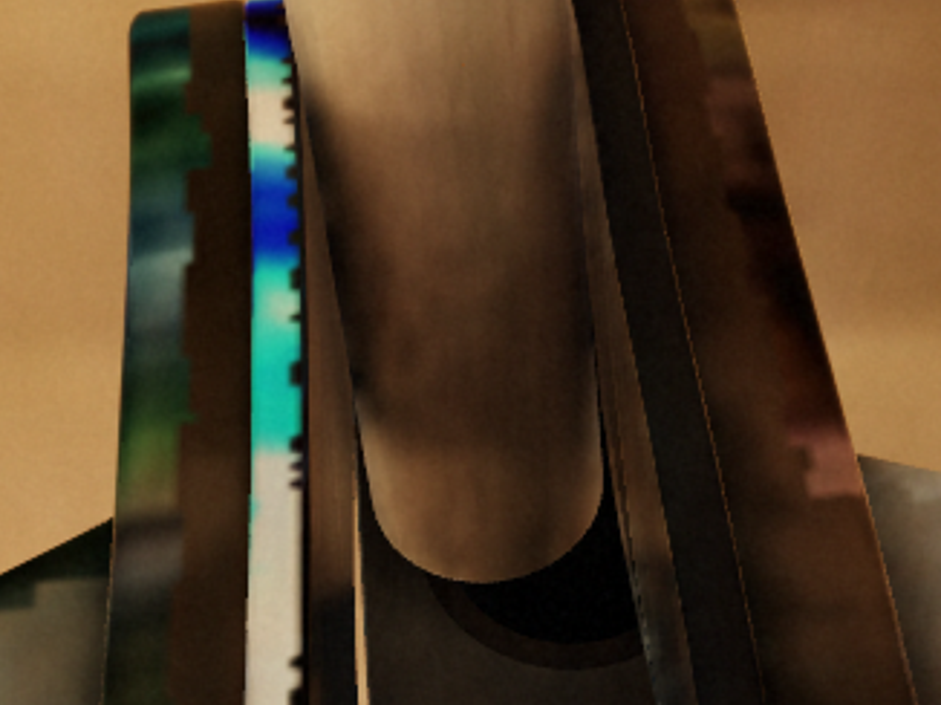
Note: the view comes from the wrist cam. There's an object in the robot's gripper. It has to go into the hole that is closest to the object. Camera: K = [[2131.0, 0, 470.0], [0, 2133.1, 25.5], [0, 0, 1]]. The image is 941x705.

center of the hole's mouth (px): (571, 522)
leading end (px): (488, 494)
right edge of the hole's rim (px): (700, 508)
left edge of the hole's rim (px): (442, 535)

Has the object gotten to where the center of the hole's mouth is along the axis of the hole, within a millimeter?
yes
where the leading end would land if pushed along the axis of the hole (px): (489, 503)

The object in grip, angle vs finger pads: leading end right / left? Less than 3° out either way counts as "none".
none

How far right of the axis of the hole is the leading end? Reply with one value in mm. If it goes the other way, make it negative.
-4.0

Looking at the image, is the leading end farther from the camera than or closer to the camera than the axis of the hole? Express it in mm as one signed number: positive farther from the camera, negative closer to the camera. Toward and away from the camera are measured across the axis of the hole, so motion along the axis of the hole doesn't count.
1.5

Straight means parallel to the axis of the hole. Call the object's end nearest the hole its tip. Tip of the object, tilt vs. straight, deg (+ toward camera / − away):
9°

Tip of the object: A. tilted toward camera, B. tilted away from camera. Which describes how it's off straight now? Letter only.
A
